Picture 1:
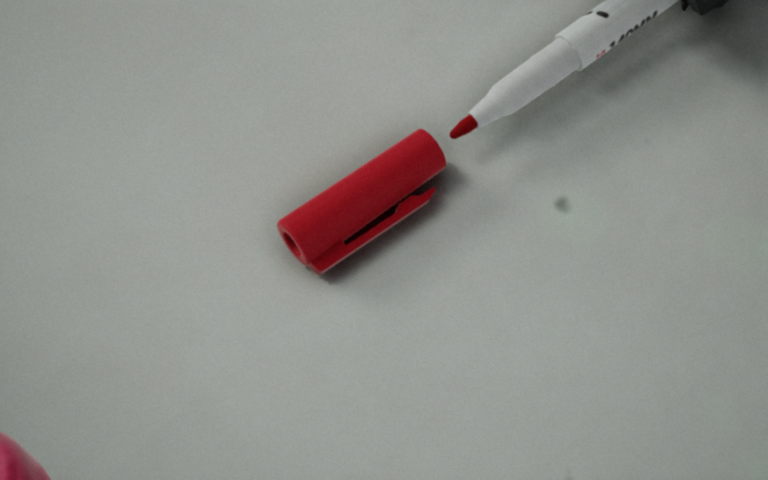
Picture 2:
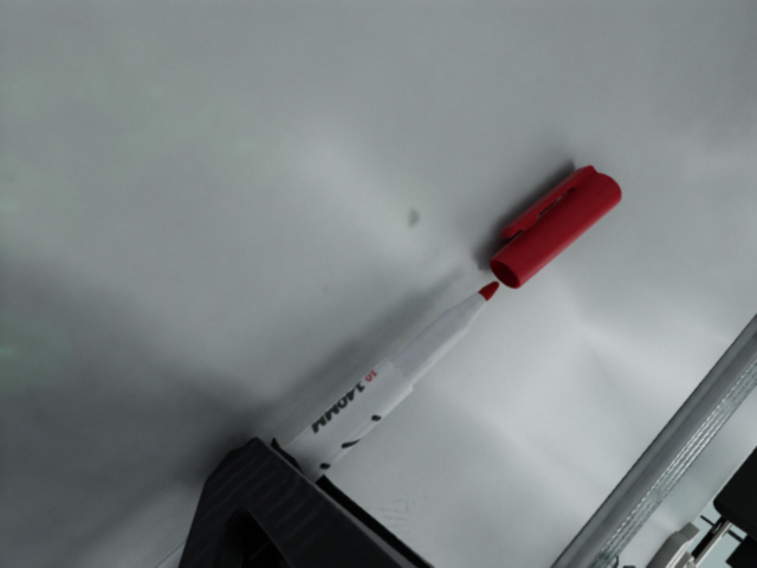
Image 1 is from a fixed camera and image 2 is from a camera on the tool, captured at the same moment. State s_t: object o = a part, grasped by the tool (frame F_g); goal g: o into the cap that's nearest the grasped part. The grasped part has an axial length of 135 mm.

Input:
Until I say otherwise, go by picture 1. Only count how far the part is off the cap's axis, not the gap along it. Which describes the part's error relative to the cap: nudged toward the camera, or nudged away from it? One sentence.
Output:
It's nudged toward the camera.
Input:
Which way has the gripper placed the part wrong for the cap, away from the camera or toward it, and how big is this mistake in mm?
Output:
Toward the camera, 2.9 mm.
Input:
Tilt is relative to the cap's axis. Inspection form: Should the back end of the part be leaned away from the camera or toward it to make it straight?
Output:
The back end should be leaned 2.3° away from the camera.
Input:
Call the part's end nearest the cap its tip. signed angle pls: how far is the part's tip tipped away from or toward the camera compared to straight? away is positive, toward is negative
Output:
+2.3°
